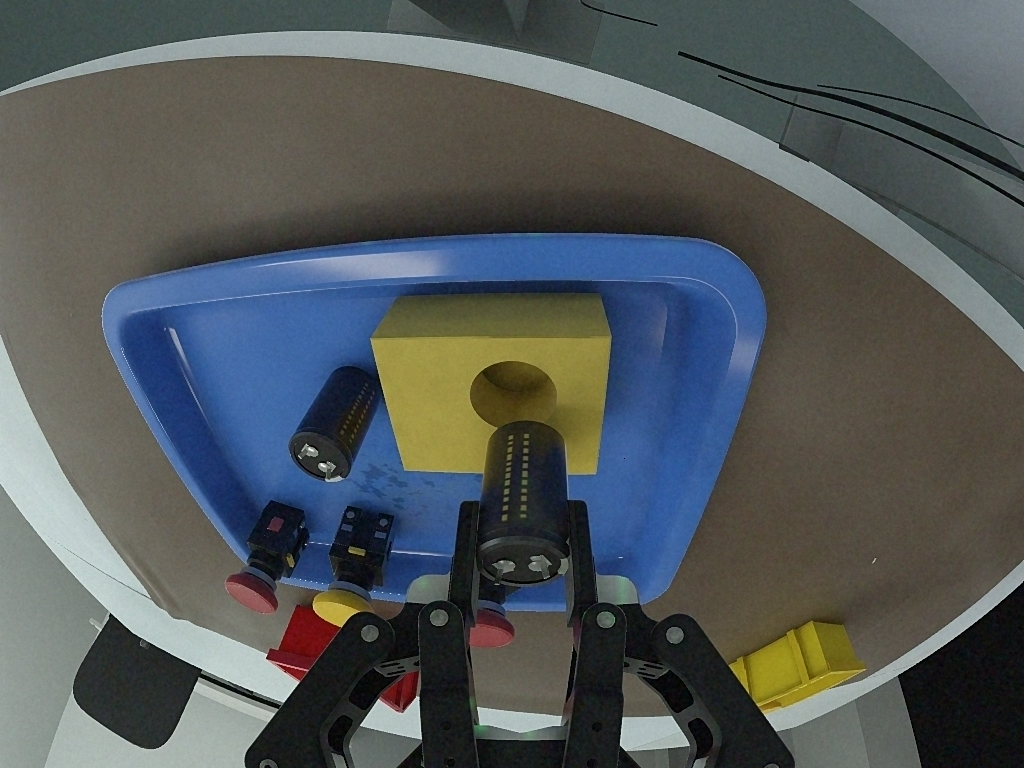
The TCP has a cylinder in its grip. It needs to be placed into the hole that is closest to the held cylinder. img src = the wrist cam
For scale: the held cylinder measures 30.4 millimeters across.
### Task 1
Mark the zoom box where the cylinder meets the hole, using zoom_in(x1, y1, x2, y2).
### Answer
zoom_in(370, 330, 680, 640)
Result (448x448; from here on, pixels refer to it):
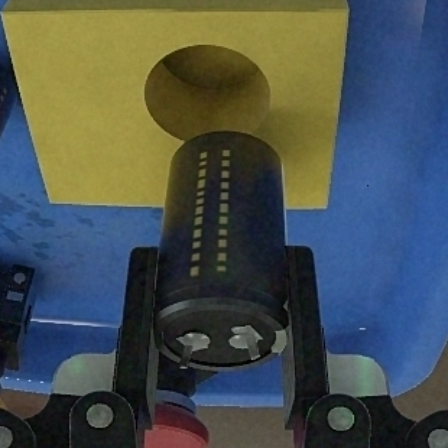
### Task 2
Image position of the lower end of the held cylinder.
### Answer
(226, 171)
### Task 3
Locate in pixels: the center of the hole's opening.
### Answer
(207, 98)
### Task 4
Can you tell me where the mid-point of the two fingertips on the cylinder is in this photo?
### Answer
(220, 266)
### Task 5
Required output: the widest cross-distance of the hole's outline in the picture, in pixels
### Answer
127 px
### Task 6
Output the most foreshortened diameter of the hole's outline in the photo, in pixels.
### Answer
100 px
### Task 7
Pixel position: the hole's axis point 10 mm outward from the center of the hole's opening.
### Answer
(205, 122)
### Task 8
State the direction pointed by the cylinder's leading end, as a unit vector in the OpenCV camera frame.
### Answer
[0.05, -0.59, 0.81]
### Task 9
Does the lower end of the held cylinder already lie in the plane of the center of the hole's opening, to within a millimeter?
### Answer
no
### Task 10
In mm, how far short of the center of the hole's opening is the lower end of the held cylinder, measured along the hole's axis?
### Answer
12.3 mm
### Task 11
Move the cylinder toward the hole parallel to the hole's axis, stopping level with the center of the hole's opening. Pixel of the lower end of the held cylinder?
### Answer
(227, 141)
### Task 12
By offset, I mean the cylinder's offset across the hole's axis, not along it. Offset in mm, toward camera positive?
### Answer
-14.7 mm
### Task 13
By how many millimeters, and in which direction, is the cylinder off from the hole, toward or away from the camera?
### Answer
14.7 mm away from the camera
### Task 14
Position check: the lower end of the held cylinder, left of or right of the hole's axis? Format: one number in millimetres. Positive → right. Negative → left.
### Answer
6.5
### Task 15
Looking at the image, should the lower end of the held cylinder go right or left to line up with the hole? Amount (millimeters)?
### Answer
left, 6.5 mm
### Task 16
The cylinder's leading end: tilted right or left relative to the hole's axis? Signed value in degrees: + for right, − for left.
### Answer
-0.5
